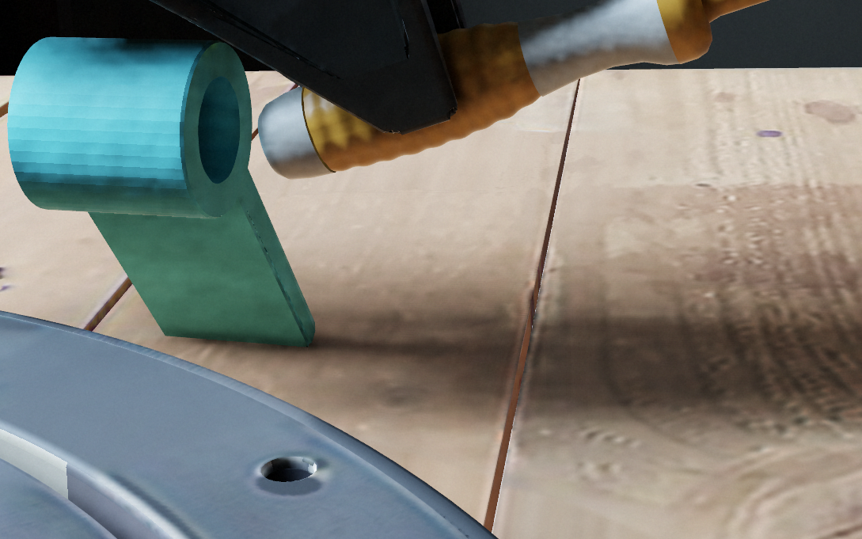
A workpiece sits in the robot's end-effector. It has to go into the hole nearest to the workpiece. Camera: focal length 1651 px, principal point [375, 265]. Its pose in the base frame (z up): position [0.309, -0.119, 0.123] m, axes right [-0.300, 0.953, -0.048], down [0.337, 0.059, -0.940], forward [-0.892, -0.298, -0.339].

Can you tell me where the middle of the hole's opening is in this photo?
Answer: [219, 130]
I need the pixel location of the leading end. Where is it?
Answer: [269, 145]
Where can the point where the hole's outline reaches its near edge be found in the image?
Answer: [198, 129]
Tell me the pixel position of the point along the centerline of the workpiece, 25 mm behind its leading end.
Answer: [402, 101]
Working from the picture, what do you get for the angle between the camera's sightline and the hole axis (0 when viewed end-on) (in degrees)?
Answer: 67
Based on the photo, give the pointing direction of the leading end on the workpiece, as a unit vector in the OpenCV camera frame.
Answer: [-0.92, 0.27, 0.29]
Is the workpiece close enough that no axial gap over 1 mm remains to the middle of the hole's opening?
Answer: no
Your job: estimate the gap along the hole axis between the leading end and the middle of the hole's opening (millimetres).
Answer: 9.6
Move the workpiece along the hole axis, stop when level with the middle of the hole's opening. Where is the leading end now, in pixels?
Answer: [218, 143]
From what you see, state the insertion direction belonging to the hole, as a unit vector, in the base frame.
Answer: [0.00, -1.00, 0.00]
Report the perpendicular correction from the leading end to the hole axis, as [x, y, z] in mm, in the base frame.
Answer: [-1.2, 0.0, 2.0]
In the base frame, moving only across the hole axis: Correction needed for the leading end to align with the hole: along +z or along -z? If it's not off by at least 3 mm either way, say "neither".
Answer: neither
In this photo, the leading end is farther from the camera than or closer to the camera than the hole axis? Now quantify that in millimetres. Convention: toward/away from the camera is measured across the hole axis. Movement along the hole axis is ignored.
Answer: 0.6 mm closer
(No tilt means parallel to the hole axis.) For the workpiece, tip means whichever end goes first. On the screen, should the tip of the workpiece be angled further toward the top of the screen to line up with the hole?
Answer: Yes
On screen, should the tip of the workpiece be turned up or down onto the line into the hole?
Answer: up
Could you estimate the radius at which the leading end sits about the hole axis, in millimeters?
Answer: 2.3
